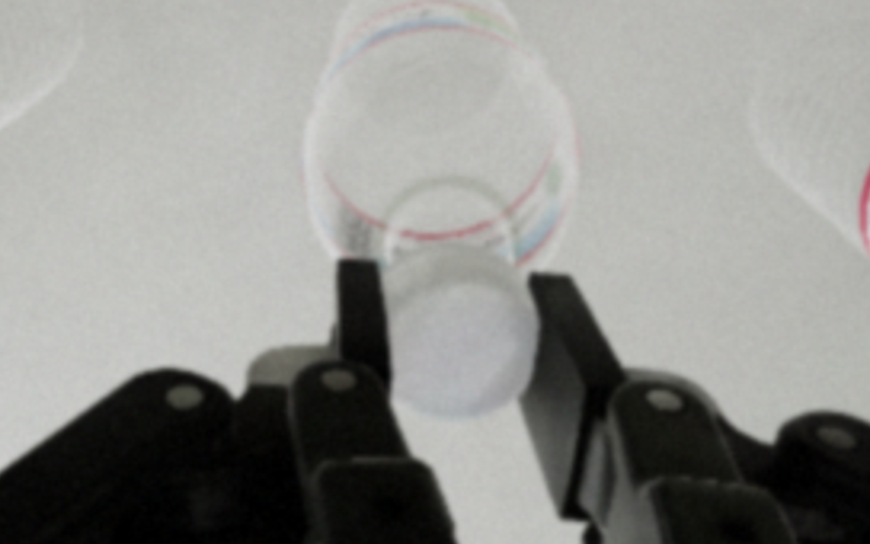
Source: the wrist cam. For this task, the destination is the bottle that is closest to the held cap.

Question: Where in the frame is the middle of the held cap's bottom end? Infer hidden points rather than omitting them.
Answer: [447, 317]
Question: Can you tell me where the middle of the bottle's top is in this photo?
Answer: [451, 268]
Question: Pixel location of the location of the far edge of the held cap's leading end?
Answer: [456, 390]
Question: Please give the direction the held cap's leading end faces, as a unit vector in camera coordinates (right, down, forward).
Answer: [0.03, -0.34, 0.94]
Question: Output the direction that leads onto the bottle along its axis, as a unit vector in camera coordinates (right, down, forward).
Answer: [0.09, -0.35, 0.93]
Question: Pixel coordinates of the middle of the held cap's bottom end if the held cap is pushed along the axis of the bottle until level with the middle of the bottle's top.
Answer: [444, 284]
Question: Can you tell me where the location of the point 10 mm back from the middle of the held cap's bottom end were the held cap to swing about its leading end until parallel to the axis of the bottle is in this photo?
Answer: [450, 346]
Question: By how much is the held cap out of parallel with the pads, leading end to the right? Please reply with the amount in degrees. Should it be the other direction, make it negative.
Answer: 0.8
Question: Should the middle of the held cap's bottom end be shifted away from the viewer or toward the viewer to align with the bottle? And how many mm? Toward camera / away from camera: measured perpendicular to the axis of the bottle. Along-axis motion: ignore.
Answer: toward, 2.9 mm
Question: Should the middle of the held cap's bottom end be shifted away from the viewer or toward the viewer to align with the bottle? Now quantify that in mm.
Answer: toward, 2.9 mm
